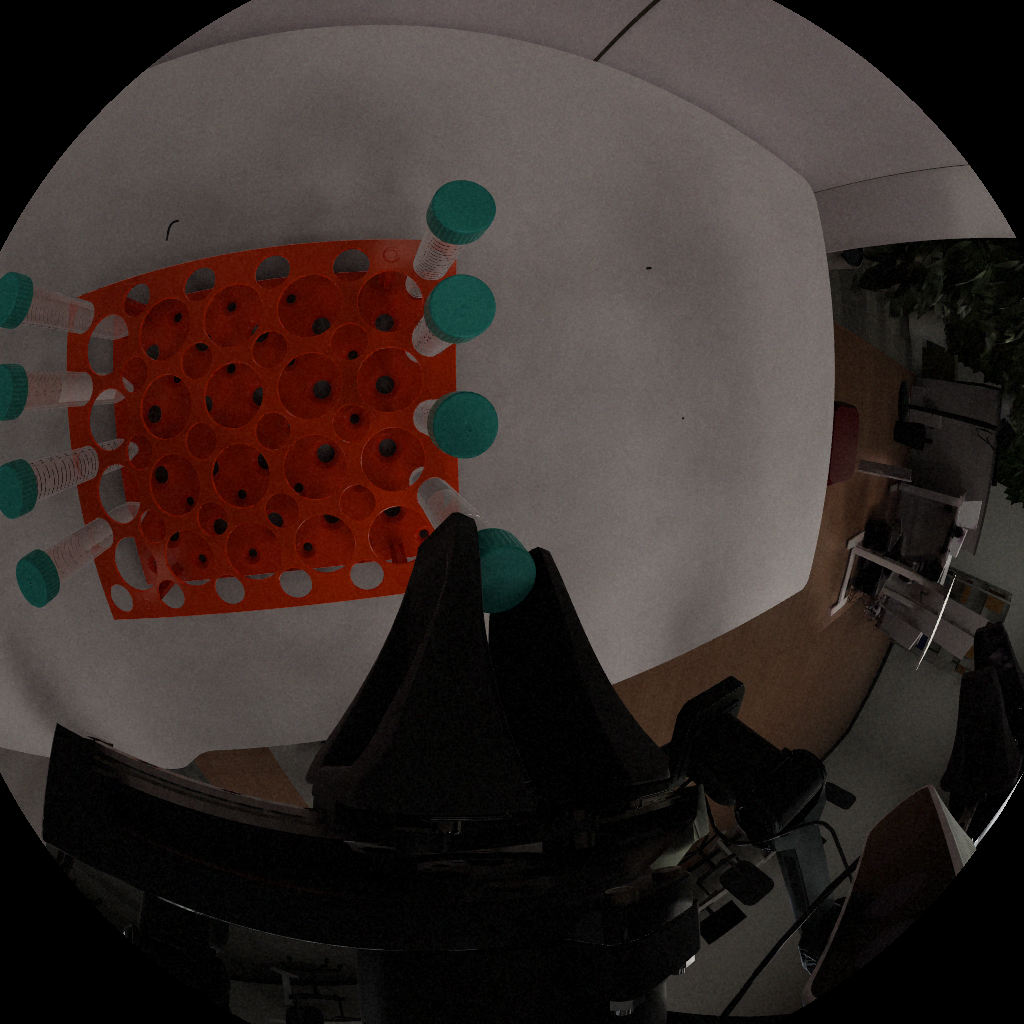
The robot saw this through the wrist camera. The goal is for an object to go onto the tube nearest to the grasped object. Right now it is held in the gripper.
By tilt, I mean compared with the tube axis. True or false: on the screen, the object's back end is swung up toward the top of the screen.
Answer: False
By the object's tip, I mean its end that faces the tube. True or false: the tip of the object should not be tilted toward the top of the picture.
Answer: True
